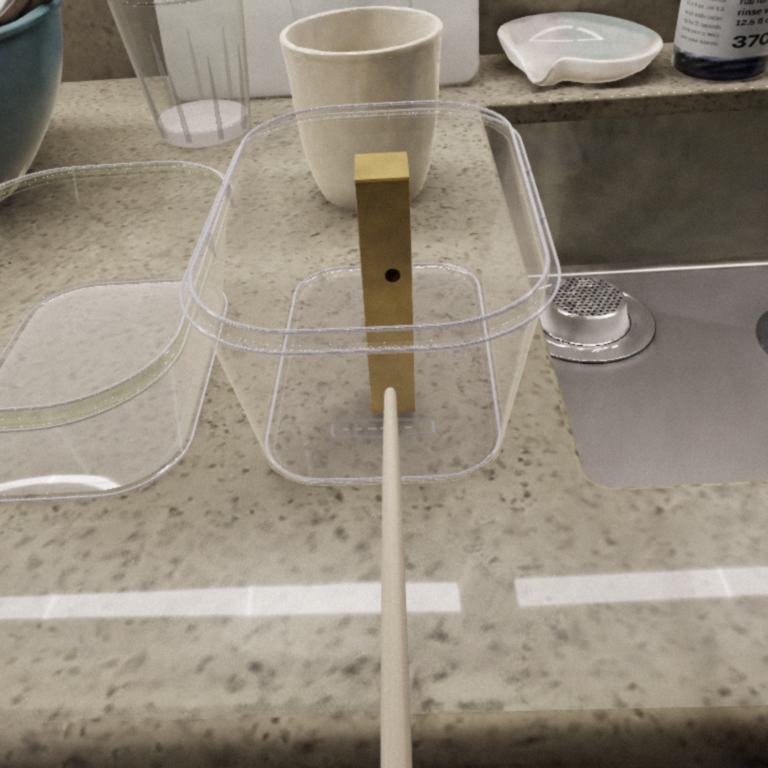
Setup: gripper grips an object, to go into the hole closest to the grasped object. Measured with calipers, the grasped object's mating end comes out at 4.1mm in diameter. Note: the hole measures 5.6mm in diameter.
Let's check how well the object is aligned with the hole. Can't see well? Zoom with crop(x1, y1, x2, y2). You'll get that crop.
crop(270, 220, 570, 520)
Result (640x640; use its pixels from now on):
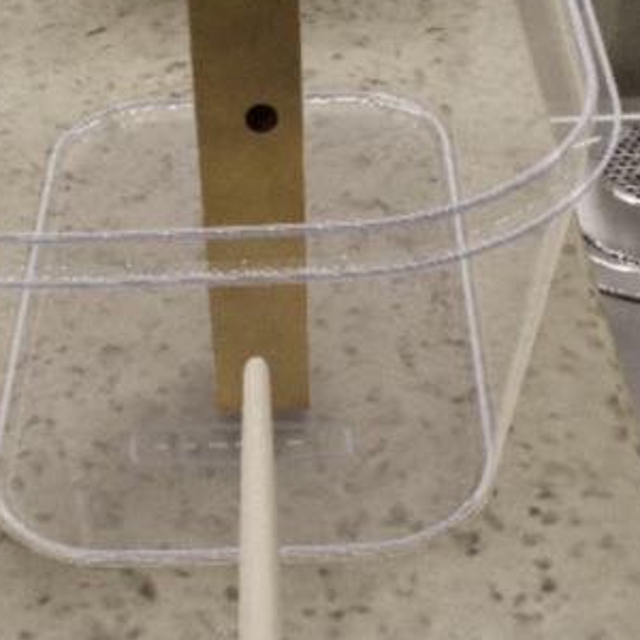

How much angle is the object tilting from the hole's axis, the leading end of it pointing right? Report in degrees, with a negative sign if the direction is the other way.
+1

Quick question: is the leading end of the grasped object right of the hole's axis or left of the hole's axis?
left

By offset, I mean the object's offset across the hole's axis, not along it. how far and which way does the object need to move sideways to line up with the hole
2.7 mm right

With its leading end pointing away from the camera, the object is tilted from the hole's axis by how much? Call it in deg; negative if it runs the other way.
-3
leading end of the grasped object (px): x=256, y=361
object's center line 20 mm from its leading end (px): x=258, y=466
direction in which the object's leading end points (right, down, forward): [-0.01, -0.67, 0.74]

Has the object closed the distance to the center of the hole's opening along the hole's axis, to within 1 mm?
no
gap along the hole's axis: 64.1 mm
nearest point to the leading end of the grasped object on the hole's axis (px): x=275, y=360
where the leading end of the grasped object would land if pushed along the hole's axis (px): x=245, y=119
